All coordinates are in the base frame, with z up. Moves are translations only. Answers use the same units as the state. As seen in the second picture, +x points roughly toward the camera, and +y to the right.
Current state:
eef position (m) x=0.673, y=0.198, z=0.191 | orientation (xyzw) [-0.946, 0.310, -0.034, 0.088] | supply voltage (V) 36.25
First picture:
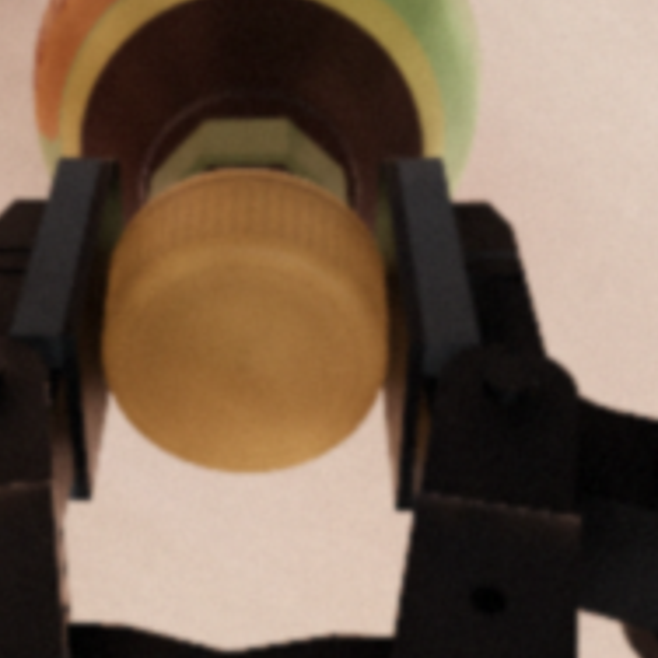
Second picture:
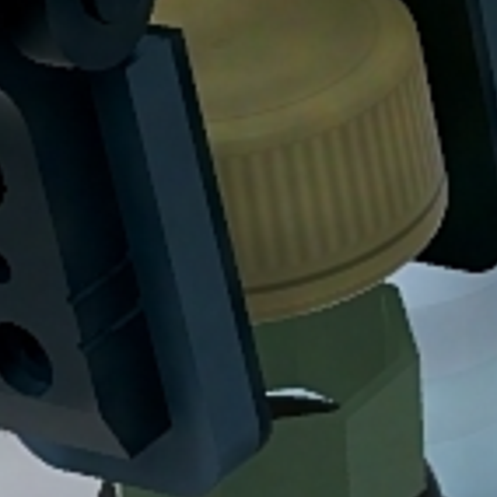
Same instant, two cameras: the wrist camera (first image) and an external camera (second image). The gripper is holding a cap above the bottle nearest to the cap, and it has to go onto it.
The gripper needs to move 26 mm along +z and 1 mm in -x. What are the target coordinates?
x=0.672, y=0.198, z=0.217

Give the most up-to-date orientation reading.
[-0.946, 0.310, -0.034, 0.088]

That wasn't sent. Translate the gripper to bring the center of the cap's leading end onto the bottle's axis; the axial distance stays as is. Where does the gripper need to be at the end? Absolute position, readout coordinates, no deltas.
x=0.673, y=0.198, z=0.191
